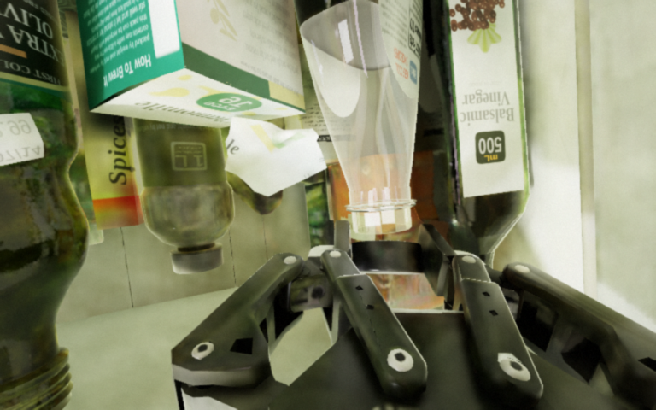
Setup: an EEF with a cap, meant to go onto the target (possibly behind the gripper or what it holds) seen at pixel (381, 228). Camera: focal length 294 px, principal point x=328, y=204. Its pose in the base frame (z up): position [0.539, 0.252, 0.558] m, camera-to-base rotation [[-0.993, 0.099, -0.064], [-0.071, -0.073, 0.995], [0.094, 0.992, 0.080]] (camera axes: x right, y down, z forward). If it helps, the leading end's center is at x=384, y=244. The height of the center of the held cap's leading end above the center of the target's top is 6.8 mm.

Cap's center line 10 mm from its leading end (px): x=385, y=263
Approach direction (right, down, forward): [-0.09, -0.99, -0.08]
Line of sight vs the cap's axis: 83.3°
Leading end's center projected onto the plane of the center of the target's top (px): x=383, y=232
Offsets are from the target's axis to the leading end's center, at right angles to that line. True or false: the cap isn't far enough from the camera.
True
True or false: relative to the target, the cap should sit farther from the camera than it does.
True
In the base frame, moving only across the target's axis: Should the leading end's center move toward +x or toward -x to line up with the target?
-x
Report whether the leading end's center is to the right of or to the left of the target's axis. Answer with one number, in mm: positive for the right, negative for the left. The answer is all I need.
0.7
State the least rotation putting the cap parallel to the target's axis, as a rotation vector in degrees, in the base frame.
[-18, -8, 0]
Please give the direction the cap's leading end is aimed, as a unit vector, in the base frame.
[-0.13, 0.32, -0.94]
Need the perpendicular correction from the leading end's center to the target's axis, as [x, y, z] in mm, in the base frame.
[-2.0, 11.2, 0.0]
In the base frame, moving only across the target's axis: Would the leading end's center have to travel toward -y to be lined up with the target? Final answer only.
No
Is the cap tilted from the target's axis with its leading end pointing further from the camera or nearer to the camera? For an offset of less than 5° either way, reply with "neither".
Further
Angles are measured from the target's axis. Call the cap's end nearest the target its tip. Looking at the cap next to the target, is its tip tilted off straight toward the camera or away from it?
Its tip is tilted off away from the camera.
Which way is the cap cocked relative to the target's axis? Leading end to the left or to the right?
Right
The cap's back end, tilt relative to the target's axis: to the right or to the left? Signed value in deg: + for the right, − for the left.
-3.0
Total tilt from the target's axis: 20.0°
